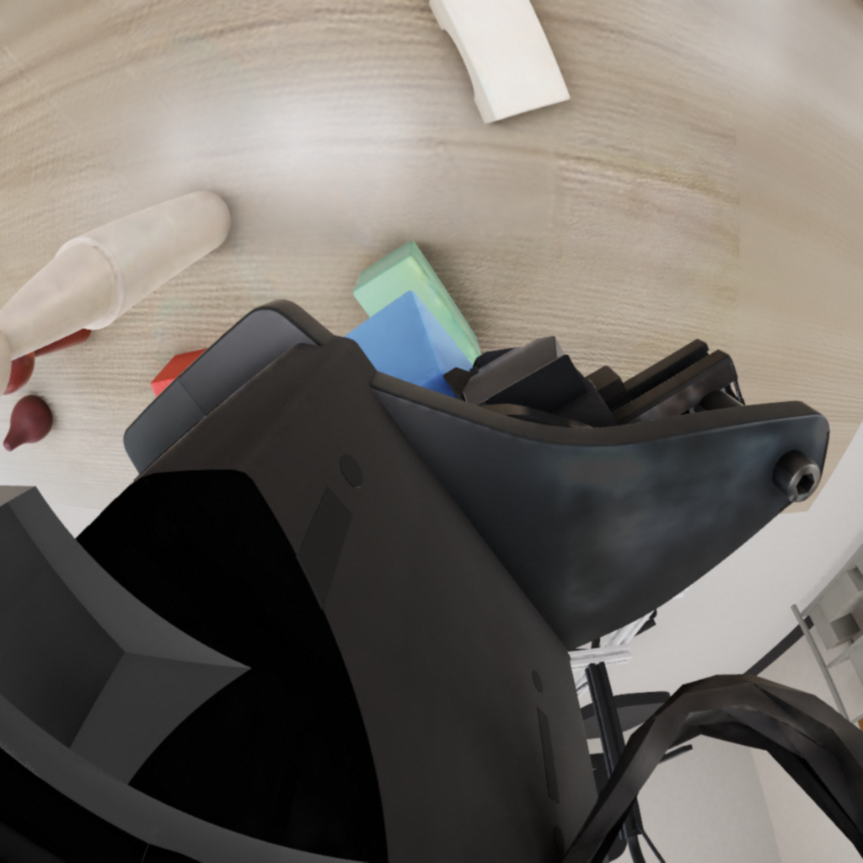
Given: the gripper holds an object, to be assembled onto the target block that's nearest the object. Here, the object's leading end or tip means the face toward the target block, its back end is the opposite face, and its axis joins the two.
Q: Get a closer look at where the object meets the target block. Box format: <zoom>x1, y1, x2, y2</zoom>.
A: <zoom>160, 130, 680, 650</zoom>
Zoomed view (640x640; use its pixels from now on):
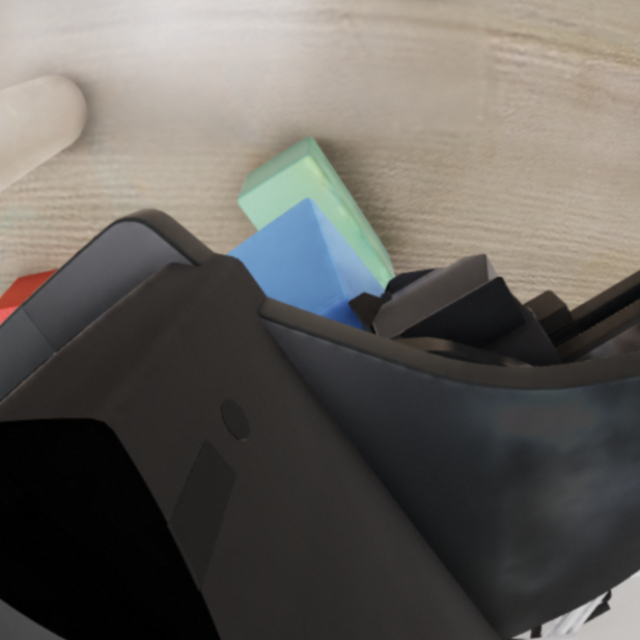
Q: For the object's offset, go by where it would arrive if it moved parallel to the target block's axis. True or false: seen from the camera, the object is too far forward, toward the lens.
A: True
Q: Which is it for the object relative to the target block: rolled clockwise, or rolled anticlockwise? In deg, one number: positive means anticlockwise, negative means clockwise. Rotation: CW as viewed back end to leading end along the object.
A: 1
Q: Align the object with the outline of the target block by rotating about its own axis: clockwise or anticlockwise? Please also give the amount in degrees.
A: clockwise, 1 deg
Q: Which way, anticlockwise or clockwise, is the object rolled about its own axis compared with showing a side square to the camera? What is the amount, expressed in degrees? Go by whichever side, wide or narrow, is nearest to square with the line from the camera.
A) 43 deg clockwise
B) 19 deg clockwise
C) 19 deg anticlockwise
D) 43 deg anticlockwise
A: C
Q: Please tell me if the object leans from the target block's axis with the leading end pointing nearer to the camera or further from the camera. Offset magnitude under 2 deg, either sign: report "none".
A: nearer
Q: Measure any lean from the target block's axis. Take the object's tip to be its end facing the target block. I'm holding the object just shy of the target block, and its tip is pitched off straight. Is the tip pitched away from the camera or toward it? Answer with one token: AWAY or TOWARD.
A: TOWARD
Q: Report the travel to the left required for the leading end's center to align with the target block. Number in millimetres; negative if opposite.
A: 2.4
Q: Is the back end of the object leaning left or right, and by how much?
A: Right, 9°
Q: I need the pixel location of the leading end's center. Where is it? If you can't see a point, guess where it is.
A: (335, 330)
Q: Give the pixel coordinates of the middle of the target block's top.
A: (321, 247)
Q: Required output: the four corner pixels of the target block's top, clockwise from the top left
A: (233, 200), (311, 152), (400, 291), (329, 329)
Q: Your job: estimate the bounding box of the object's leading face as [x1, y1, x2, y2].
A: [187, 189, 447, 427]
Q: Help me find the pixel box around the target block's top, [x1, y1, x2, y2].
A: [233, 152, 400, 329]
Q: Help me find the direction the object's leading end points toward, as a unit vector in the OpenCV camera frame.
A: [-0.20, -0.70, 0.69]
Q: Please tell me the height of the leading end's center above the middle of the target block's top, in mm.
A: 72.9 mm
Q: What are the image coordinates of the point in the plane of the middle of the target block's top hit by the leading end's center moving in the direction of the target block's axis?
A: (326, 209)
